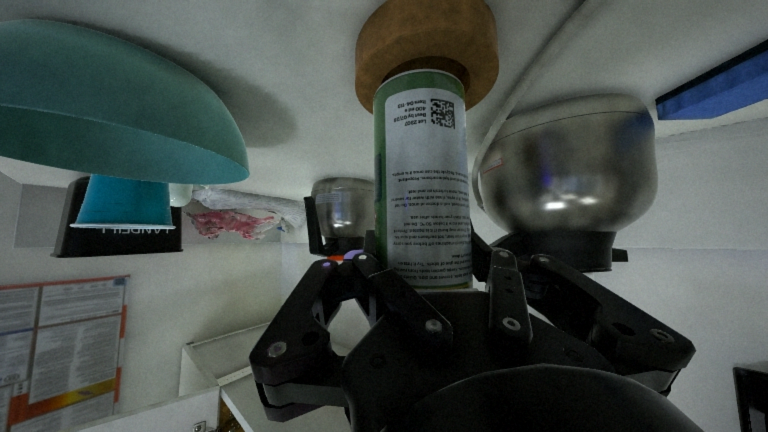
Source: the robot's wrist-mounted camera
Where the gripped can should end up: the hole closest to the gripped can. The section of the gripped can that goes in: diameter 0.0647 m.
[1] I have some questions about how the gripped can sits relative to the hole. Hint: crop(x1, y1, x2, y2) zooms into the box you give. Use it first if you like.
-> crop(230, 0, 600, 370)
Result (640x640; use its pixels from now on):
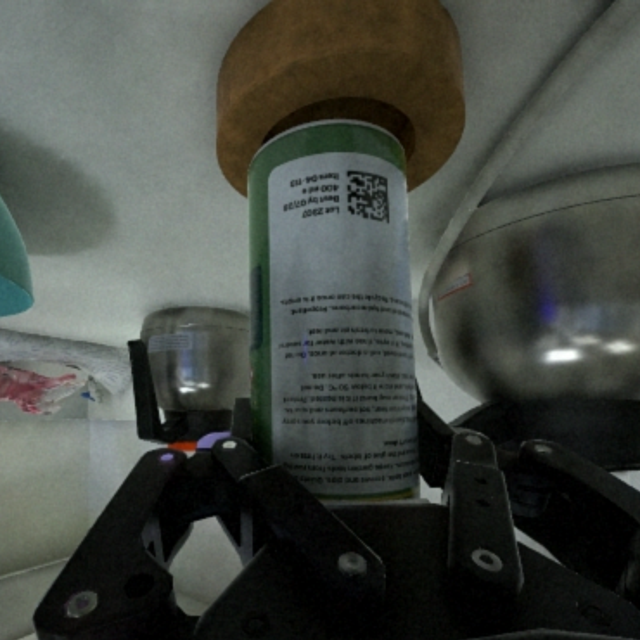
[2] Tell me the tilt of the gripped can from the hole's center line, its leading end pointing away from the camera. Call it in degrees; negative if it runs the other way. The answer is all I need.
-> -1.2
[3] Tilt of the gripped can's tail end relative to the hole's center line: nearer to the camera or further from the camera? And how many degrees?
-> 1.2 degrees further
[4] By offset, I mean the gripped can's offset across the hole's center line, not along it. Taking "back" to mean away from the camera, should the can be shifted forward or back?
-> back
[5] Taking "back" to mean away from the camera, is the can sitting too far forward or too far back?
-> too far forward
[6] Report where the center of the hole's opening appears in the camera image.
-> [334, 158]
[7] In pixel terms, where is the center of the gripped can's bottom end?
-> [324, 171]
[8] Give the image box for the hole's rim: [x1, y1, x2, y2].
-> [258, 97, 415, 199]
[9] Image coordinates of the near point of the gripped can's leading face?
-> [321, 116]
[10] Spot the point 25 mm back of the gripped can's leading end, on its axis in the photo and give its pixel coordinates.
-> [325, 229]
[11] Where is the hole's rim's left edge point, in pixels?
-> [259, 167]
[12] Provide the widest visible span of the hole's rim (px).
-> 160
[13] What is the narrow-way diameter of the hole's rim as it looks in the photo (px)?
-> 100
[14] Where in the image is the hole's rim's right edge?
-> [414, 148]
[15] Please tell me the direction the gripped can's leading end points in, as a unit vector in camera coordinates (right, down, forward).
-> [-0.01, -1.00, 0.08]
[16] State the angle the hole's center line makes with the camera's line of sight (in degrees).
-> 55.9
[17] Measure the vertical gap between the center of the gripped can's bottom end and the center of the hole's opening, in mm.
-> 7.6
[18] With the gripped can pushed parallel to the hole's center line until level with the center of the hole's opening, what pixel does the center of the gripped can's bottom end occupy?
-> [323, 154]
